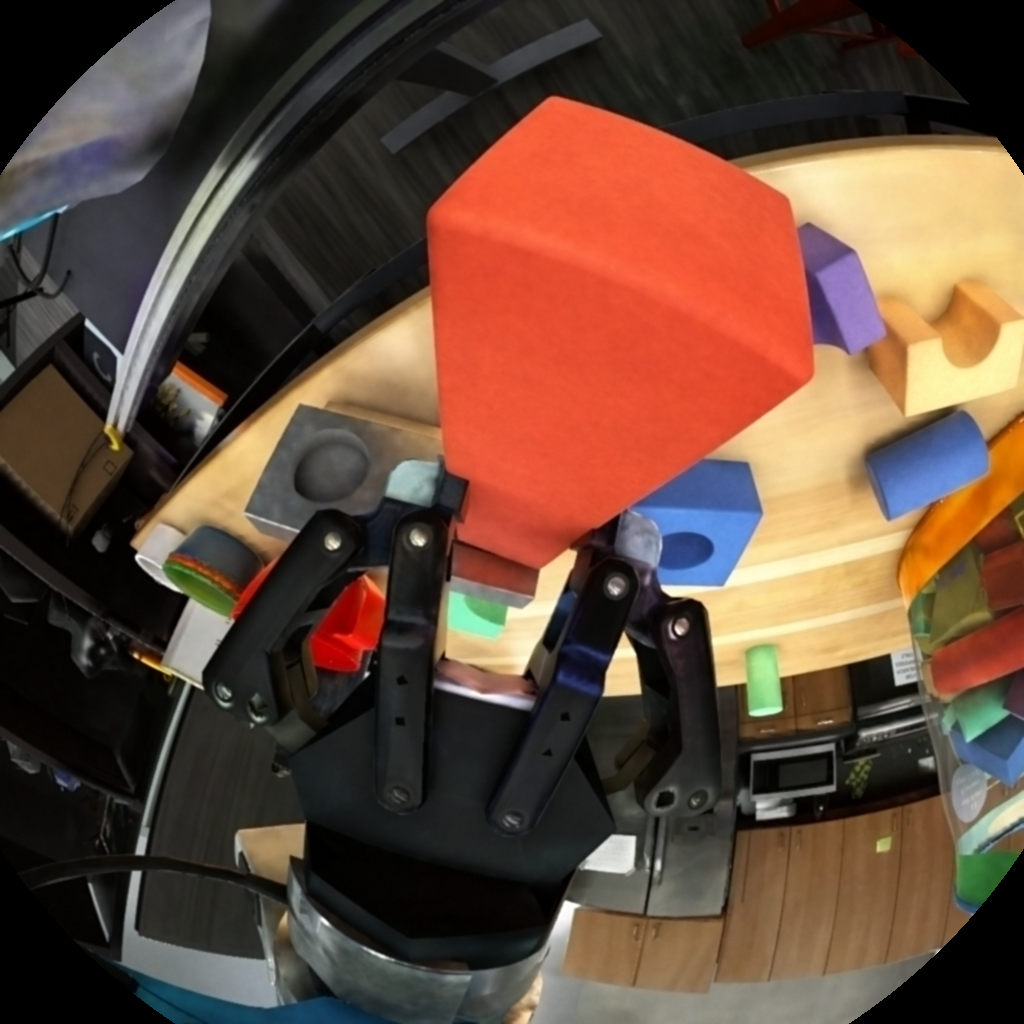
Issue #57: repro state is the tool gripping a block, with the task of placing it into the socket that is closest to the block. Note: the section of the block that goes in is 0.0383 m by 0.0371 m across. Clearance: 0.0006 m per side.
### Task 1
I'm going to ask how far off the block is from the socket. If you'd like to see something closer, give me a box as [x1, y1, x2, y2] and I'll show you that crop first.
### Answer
[310, 170, 880, 740]
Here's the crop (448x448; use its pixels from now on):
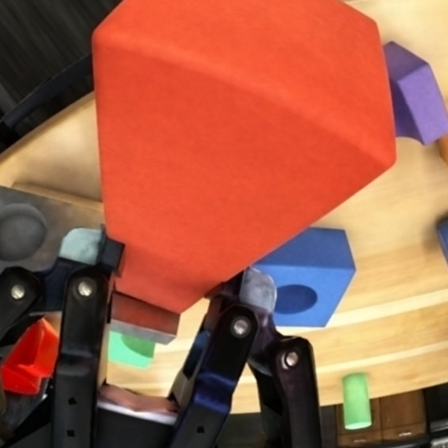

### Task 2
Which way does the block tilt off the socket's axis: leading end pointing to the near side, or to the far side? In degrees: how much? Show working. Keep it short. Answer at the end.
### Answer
Leading end at (160, 269)
50 mm back along its center line: (174, 240)
If it were straight, that would be at (185, 220)
The difference has a component of 20.6 px to the near side
At about 2.07 px/mm, that's 20.6 / 2.07 = 10.0 mm
Its back end leans asin(10.0 / 50) = 12° that way, so its leading end points to the far side
=> far side, 12°

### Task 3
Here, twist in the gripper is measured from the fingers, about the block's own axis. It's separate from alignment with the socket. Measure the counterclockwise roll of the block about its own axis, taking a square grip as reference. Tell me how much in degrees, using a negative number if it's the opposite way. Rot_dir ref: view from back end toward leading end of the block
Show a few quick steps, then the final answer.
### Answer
Across its leading end, its midline runs from (128, 257) to (192, 282)
Square in the fingers, that would run from (127, 261) to (193, 278)
So it's rolled about 6° clockwise
=> -6

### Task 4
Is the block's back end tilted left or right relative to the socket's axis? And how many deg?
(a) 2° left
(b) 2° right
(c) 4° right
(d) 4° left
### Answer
a

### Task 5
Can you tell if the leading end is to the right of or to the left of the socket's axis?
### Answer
right

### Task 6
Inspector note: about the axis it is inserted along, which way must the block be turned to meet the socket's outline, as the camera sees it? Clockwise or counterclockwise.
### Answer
counterclockwise

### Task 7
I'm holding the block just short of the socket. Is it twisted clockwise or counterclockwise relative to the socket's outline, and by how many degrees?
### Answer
Clockwise, 6 degrees.

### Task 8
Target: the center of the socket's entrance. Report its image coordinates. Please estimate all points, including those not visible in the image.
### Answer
(123, 261)

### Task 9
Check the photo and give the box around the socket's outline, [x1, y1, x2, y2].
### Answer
[79, 222, 163, 303]

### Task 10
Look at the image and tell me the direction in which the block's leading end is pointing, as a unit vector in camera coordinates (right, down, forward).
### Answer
[-0.11, 0.24, 0.97]

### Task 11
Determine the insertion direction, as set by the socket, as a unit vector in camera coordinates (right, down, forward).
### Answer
[-0.20, 0.40, 0.89]

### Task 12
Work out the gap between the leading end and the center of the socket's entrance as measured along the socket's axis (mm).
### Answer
5.2 mm

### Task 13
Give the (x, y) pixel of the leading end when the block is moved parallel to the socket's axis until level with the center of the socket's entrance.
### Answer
(158, 273)
